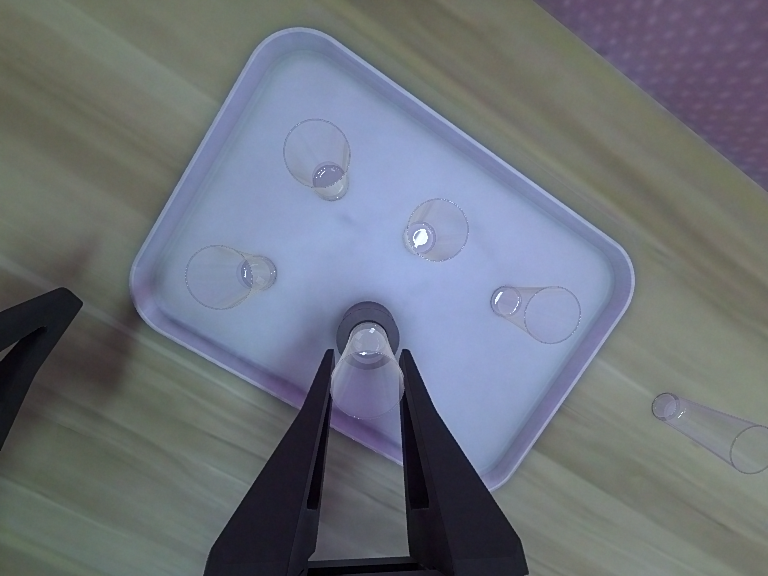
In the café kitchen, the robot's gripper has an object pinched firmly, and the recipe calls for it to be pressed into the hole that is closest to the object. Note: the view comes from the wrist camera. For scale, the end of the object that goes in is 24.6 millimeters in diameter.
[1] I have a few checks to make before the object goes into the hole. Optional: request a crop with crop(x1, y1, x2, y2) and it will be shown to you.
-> crop(330, 290, 440, 400)
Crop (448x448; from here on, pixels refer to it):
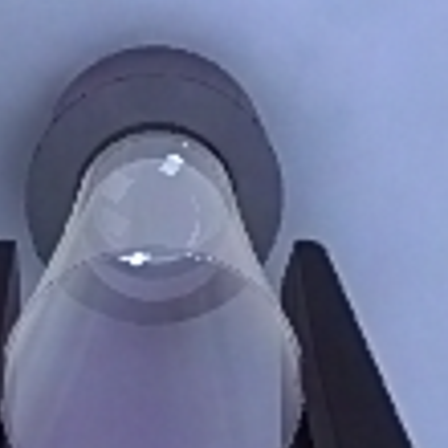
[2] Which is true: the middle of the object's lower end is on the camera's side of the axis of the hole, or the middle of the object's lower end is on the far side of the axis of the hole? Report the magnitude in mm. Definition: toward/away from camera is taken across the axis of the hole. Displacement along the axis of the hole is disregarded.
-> camera's side, 0.4 mm
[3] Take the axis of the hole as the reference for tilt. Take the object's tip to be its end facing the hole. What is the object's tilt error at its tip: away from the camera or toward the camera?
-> The tip is off by 5° toward the camera.
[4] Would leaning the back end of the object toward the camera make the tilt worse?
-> No
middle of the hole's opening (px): (155, 201)
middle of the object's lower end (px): (156, 201)
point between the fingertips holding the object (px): (153, 262)
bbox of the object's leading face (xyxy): [80, 128, 232, 272]
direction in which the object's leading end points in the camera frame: [-0.04, -0.19, 0.98]
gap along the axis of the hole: 1.4 mm
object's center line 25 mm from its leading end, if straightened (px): (157, 254)
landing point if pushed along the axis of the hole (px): (156, 199)
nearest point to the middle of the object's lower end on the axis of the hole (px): (155, 203)
